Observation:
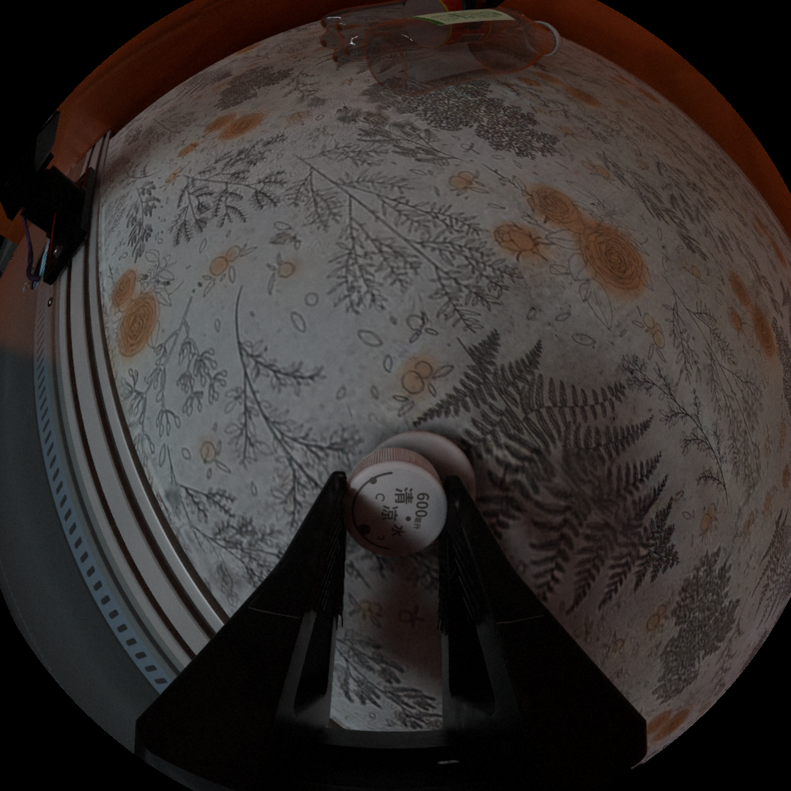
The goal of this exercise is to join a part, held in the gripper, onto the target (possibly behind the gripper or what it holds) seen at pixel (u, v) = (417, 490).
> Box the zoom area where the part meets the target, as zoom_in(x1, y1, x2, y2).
zoom_in(250, 360, 500, 610)
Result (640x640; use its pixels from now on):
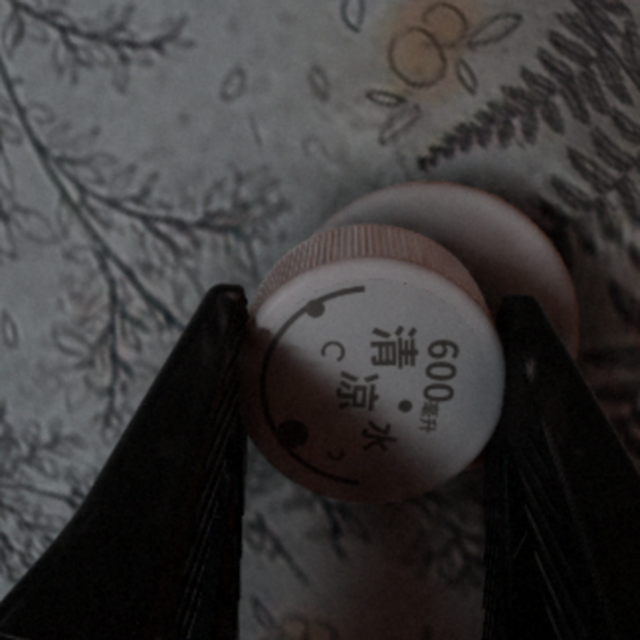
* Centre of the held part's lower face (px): (368, 341)
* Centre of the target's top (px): (428, 334)
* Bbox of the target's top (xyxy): [276, 182, 580, 476]
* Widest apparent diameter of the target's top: 305 px
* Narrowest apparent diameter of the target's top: 293 px
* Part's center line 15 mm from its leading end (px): (371, 390)
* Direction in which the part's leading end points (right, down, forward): [-0.02, -0.02, 1.00]
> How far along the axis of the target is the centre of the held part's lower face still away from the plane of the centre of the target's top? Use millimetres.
Can't tell exactly from nearly end-on: about 0 to 6 mm. A side view would settle it.
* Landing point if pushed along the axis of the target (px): (370, 336)
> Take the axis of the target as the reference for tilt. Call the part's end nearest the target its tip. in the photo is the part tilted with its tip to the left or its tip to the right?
left
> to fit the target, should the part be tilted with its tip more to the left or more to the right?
right
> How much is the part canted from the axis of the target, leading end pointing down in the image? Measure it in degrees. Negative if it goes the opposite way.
-10
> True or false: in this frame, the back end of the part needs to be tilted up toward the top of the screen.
True
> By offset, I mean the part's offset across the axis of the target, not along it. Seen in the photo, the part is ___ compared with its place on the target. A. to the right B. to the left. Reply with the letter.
B
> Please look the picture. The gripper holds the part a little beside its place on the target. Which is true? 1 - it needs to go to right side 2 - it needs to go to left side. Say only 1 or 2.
1
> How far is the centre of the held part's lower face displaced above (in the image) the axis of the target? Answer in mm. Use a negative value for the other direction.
-0.3
